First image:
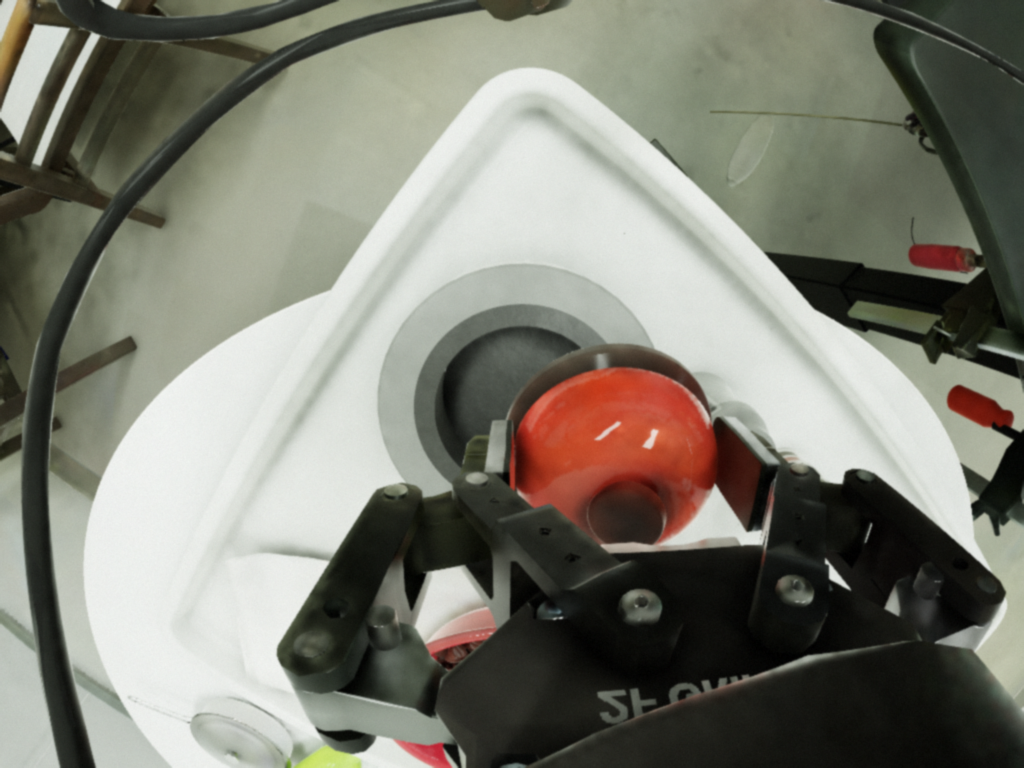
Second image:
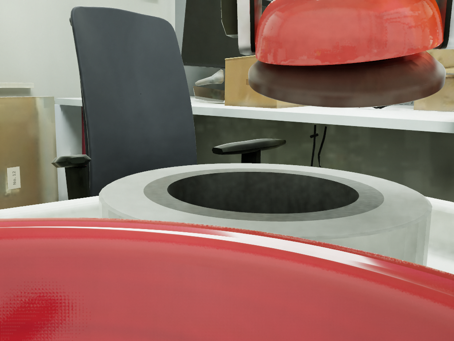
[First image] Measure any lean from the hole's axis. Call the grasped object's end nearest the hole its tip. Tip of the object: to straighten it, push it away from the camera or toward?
Away
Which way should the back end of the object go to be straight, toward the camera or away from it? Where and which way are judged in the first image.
Toward the camera, by 14°.
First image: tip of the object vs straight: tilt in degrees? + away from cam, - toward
-14°
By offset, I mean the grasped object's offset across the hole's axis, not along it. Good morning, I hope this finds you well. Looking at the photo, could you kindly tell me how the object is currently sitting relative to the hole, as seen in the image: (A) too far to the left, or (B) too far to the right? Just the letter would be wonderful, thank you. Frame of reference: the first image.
B
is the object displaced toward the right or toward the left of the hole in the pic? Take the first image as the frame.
toward the right
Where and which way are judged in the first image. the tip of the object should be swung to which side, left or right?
left
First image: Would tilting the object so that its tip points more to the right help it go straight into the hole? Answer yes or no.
no
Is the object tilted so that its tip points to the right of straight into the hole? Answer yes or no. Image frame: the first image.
yes
